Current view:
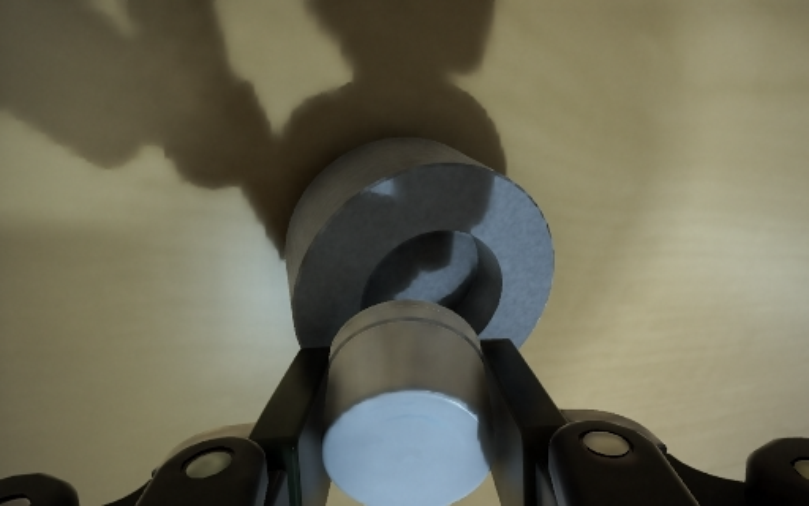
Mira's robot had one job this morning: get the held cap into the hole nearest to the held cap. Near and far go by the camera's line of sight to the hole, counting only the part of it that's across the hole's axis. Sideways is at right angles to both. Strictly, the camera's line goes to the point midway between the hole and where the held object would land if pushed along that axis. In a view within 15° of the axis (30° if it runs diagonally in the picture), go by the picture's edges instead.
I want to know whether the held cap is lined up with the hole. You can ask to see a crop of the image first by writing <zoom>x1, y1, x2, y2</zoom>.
<zoom>100, 66, 540, 506</zoom>
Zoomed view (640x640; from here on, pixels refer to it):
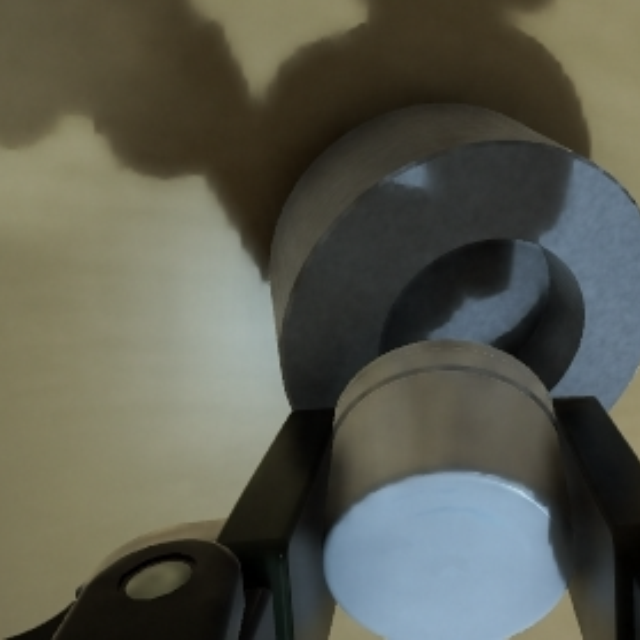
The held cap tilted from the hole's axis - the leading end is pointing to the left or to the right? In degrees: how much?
right, 14°
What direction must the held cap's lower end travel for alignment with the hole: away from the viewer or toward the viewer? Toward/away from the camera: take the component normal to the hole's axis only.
toward
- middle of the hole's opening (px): (486, 340)
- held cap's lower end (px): (445, 433)
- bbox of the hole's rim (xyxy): [379, 239, 584, 430]
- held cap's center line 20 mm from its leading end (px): (448, 546)
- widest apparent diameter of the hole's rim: 218 px
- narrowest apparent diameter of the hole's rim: 176 px
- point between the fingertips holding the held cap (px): (446, 467)
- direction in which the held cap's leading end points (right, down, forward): [-0.02, -0.43, 0.90]
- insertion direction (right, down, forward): [-0.29, -0.41, 0.86]
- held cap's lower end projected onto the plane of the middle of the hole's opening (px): (421, 382)
